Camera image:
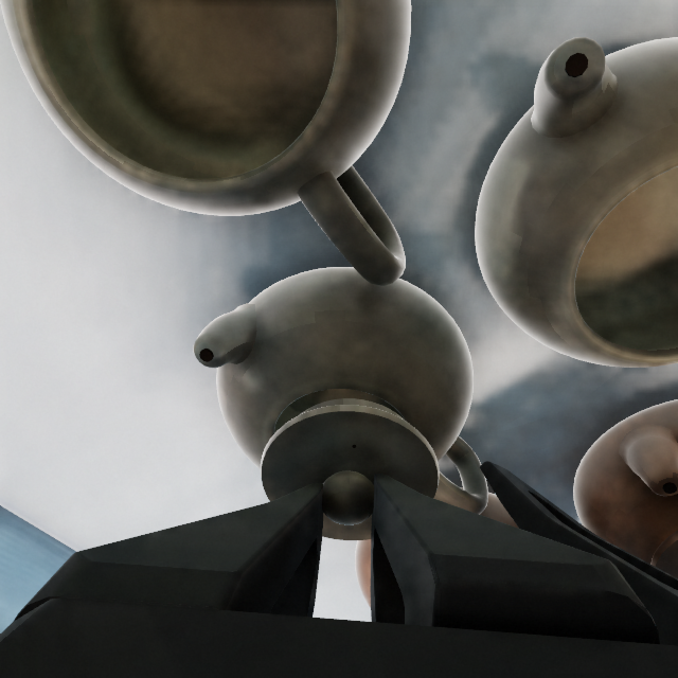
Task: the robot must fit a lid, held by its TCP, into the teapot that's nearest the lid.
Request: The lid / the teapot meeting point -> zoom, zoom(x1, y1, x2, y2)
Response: zoom(230, 310, 480, 560)
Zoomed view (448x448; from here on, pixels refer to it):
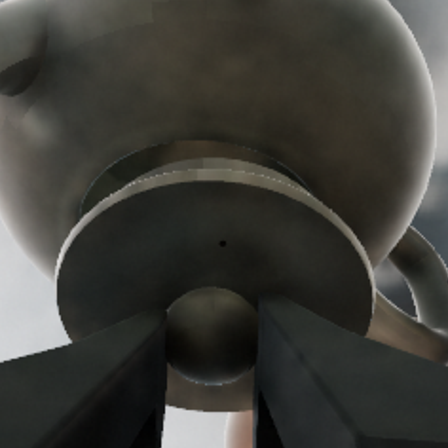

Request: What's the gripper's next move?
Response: Swing the lid's rear end 5° to the far side, pivoting on its leading end. Shift the lid 2.5 mm left and 5.5 mm to the far side. Then slide it straight in.

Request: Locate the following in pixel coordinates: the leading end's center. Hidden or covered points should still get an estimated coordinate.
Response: (215,254)

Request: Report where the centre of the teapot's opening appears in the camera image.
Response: (200,237)

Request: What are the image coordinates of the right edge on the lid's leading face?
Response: (337,261)

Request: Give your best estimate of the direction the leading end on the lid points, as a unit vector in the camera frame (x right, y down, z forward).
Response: [0.05, -0.49, 0.87]

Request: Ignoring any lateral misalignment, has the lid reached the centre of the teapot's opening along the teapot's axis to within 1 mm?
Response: no

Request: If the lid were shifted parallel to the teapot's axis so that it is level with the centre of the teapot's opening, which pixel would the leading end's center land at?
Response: (217,213)
